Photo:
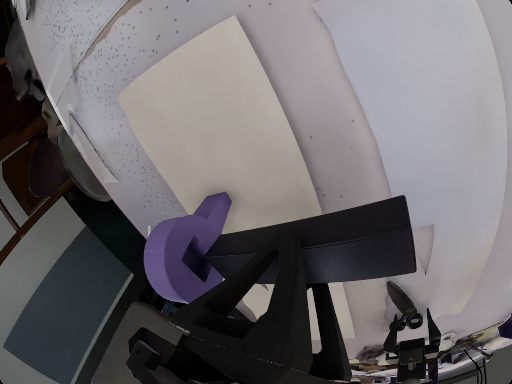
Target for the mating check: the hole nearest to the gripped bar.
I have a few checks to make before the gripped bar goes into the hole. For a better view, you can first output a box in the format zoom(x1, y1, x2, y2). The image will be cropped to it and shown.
zoom(160, 154, 390, 384)
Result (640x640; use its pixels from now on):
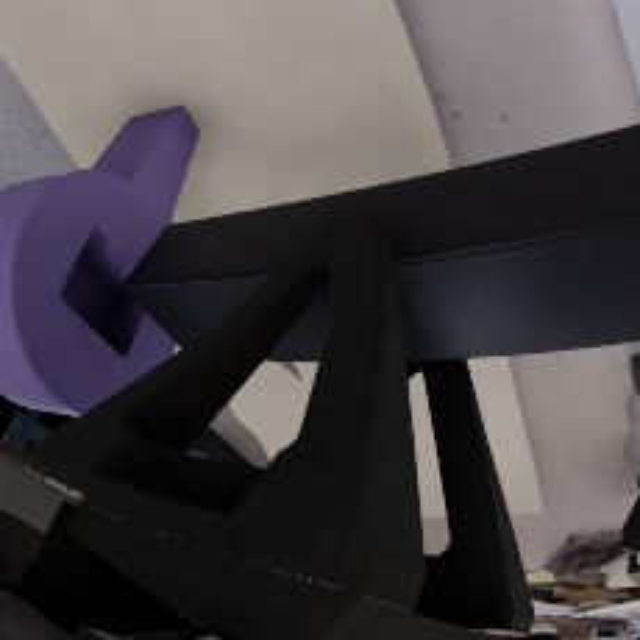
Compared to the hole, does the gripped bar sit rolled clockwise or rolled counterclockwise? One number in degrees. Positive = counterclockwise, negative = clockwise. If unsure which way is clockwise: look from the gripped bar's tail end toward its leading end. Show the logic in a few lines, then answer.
Across its leading end, its midline runs from (154, 324) to (196, 261)
Matched to the hole, that would run from (158, 327) to (193, 258)
So it's rolled about 7° clockwise
Final answer: -7
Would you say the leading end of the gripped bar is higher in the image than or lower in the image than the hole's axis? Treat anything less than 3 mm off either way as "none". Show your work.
Leading end at (176, 291), hole at (109, 293)
Gap along the axis ≈ 20.9 mm
Pushed straight in, it lands at (125, 293)
Its miss has a component of 0.6 px toward the bottom of the picture
Scale that way ≈ 3.06 px/mm
Offset = 0.6 / 3.06 = 0.2 mm
Final answer: none
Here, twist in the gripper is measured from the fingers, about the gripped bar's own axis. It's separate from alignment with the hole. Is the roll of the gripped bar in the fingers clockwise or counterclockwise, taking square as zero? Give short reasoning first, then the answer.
Across its leading end, its midline runs from (154, 324) to (196, 261)
Square in the fingers, that would run from (157, 327) to (194, 258)
So it's rolled about 6° clockwise
Final answer: Clockwise
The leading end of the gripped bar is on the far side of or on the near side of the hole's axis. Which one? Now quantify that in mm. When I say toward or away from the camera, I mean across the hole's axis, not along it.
Far side, 7.5 mm
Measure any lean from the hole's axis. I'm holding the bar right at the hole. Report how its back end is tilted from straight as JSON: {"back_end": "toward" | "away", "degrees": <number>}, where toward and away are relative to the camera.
{"back_end": "toward", "degrees": 14}
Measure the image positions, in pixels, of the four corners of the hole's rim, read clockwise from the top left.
(95, 224), (153, 292), (125, 360), (58, 294)
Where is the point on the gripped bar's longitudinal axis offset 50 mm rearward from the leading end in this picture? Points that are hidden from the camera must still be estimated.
(305, 283)
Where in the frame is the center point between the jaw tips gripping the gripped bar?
(394, 268)
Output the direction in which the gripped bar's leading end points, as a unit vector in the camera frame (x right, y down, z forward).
[-0.75, 0.25, 0.61]
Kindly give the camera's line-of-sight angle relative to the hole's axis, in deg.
48 degrees
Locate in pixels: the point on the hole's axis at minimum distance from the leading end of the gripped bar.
(161, 291)
